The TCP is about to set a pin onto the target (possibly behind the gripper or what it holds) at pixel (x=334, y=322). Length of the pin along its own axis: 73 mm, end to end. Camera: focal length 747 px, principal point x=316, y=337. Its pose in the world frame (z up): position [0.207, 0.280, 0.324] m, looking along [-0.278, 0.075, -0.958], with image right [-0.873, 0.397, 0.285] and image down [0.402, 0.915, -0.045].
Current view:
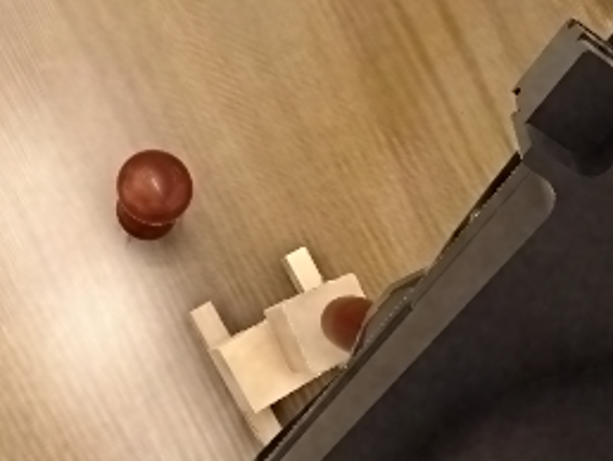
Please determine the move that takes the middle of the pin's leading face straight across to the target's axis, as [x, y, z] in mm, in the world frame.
[0.3, 0.0, 0.0]
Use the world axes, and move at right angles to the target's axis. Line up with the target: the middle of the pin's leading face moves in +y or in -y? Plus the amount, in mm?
0.0 mm
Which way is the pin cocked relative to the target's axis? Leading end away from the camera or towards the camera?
Away
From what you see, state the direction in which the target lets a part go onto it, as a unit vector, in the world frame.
[0.00, 0.00, -1.00]
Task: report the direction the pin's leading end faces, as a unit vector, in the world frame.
[-0.12, -0.11, -0.99]
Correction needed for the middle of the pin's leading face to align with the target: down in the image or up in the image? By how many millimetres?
Down, 0.1 mm
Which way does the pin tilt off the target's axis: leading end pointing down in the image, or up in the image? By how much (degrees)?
Up, 8°
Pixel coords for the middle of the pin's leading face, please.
x=343, y=320
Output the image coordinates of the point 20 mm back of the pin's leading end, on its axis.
x=359, y=326
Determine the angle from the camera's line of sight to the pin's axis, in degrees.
16°
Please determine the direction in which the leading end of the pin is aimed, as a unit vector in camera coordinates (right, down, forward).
[-0.22, -0.11, 0.97]
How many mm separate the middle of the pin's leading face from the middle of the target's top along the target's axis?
Unclear from this far: roughly 0 to 21 mm. A closer look would settle it.
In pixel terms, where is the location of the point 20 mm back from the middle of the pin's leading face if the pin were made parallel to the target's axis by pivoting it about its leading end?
x=362, y=316
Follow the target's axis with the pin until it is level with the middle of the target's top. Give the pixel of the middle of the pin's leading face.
x=335, y=322
